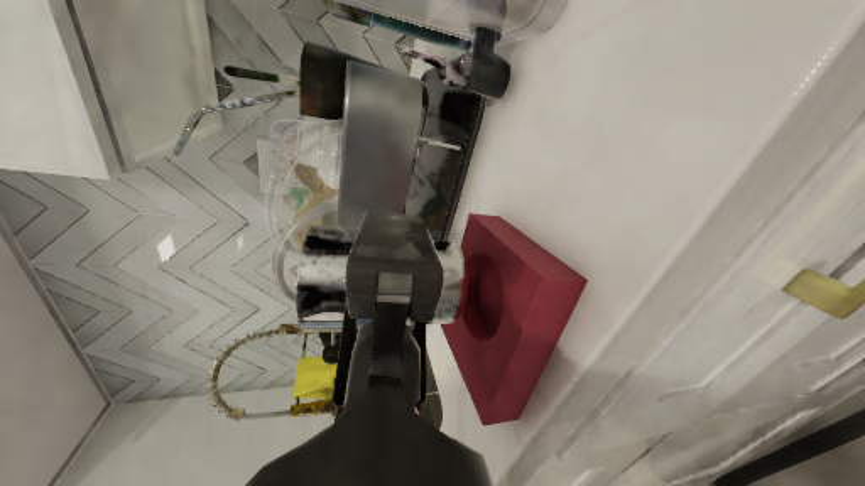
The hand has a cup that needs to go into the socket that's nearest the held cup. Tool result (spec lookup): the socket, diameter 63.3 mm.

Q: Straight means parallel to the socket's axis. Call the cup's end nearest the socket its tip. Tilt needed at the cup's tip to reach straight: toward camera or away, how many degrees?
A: Away, 7°
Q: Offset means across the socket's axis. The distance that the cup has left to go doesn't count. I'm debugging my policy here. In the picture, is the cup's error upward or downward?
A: Upward
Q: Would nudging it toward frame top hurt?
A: Yes
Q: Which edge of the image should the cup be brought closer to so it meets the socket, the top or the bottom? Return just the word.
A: bottom
